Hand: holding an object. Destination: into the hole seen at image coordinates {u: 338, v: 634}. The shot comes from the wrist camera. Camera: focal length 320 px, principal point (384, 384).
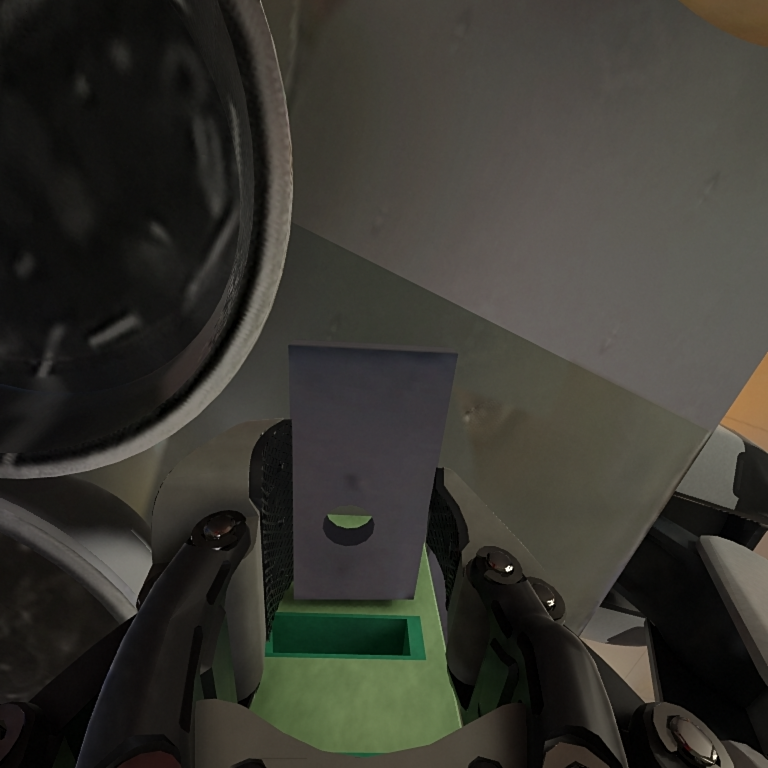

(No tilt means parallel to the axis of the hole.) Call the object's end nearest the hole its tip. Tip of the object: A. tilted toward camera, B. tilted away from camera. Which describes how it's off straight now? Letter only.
B
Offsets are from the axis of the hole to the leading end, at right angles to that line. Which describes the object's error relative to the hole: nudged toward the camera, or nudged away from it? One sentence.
It's nudged away from the camera.
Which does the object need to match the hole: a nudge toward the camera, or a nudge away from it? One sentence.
It needs a nudge toward the camera.
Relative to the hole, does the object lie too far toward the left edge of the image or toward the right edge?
It lies too far toward the right edge.
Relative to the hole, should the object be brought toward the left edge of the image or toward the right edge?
It should be brought toward the left edge.
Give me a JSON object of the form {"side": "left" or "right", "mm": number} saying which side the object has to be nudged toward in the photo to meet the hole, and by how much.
{"side": "left", "mm": 5.5}
